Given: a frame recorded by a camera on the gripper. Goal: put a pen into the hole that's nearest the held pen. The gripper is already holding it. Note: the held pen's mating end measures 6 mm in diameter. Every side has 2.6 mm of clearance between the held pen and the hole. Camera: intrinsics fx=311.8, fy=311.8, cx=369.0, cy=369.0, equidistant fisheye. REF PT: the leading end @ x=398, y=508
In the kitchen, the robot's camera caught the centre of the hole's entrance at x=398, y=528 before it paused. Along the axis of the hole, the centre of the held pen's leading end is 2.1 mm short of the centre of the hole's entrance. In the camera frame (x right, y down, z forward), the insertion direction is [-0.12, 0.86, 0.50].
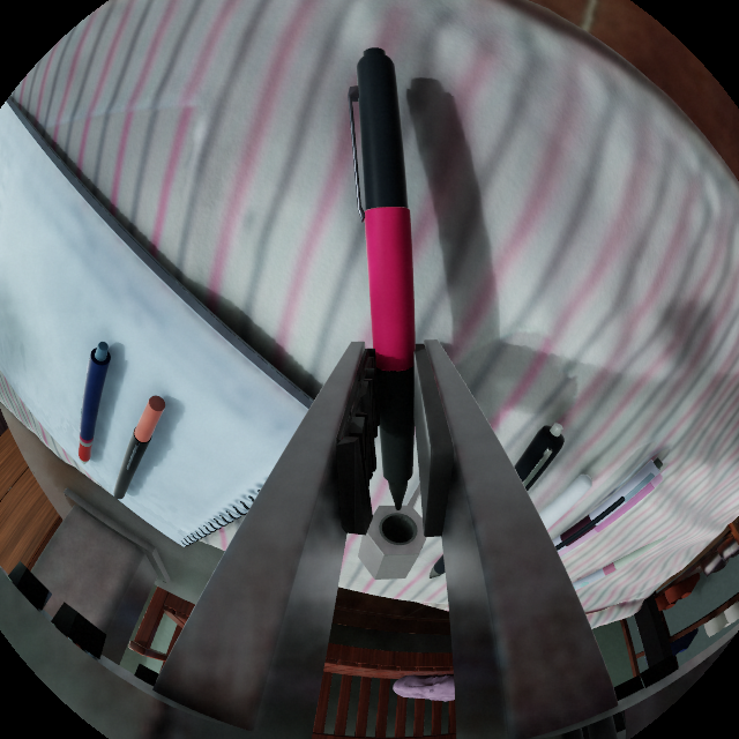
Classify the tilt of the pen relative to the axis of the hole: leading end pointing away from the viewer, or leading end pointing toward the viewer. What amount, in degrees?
5 degrees toward
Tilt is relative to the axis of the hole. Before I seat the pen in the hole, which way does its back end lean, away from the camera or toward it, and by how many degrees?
Away from the camera, by 5 degrees.
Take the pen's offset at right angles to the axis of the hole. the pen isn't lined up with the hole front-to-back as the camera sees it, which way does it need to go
forward, toward the camera
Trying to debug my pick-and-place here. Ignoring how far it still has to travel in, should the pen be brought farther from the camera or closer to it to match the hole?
Closer
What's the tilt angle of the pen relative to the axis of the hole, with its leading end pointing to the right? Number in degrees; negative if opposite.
13
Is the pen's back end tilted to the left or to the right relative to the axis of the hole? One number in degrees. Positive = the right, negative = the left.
-13
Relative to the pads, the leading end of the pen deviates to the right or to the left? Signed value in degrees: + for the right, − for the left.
1
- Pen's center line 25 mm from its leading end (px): x=397, y=451
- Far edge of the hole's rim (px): x=402, y=516
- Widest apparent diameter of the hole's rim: 33 px
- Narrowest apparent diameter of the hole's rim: 27 px
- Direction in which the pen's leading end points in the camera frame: [0.06, 0.93, 0.36]
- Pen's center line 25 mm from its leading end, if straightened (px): x=413, y=459
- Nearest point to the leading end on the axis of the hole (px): x=399, y=525
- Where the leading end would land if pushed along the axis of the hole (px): x=397, y=511
